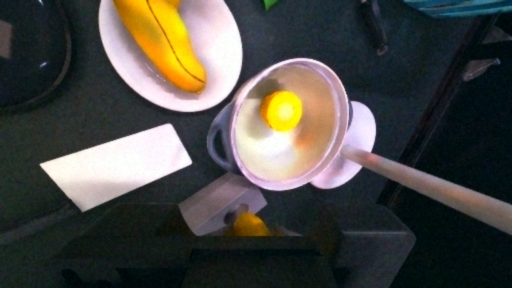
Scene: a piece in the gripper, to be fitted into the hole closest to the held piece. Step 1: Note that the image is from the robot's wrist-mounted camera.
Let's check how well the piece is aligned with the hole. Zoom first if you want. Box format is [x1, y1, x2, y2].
[190, 170, 290, 270]
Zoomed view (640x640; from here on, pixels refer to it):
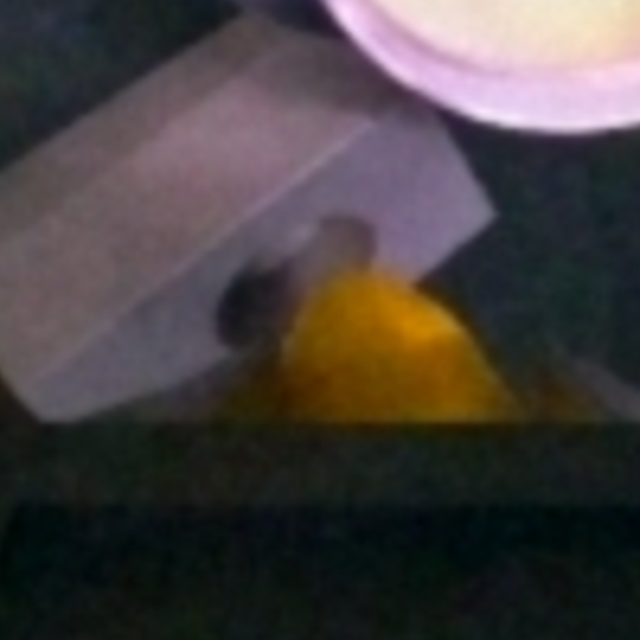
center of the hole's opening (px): (298, 283)
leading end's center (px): (341, 280)
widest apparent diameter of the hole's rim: 191 px
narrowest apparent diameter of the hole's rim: 93 px
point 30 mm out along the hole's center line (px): (385, 444)
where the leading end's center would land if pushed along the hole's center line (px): (314, 233)
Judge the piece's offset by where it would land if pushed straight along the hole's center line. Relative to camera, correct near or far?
Far
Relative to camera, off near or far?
Near
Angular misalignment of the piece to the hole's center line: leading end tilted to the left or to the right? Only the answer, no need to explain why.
right
